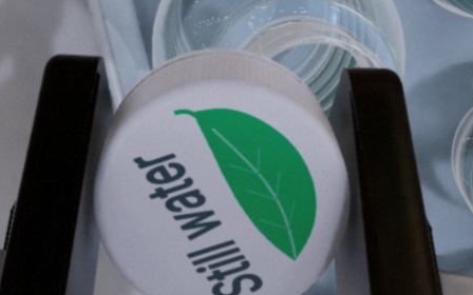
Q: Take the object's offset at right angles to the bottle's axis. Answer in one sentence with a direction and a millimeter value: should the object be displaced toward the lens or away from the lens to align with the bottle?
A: It should be displaced 1.0 mm toward the lens.

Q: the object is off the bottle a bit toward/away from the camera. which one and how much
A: away, 1.0 mm

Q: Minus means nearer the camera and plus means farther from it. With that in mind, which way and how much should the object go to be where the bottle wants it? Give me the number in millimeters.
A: -1.0 mm

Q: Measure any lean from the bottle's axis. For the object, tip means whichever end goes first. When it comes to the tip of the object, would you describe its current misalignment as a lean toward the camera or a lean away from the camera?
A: Toward

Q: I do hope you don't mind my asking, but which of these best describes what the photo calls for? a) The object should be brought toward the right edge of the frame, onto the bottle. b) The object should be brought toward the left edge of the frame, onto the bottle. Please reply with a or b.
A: a
